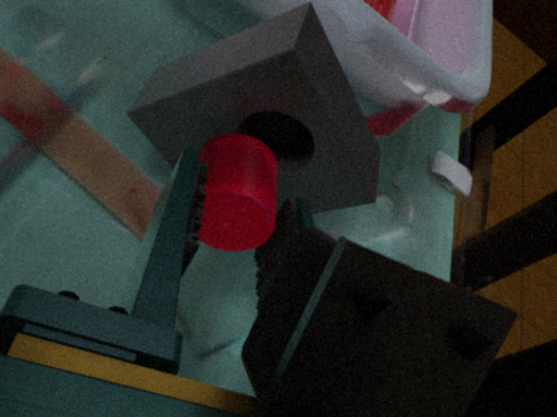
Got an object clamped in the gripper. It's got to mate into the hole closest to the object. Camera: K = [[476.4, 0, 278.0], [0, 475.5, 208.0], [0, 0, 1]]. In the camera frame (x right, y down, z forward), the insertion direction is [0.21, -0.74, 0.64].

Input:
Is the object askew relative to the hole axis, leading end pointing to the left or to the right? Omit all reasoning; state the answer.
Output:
Left
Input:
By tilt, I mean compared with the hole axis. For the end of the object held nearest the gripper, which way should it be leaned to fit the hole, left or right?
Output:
left
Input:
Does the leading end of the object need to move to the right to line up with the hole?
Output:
Yes
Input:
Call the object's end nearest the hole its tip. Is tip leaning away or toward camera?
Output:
away
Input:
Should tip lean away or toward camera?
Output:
toward
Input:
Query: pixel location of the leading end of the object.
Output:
[237, 164]
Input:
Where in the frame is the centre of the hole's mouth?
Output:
[274, 143]
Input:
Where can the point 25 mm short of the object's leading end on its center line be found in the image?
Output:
[228, 216]
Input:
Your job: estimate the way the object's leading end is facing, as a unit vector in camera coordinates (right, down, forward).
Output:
[0.05, -0.73, 0.68]
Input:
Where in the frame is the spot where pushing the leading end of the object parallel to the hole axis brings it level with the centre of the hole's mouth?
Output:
[248, 136]
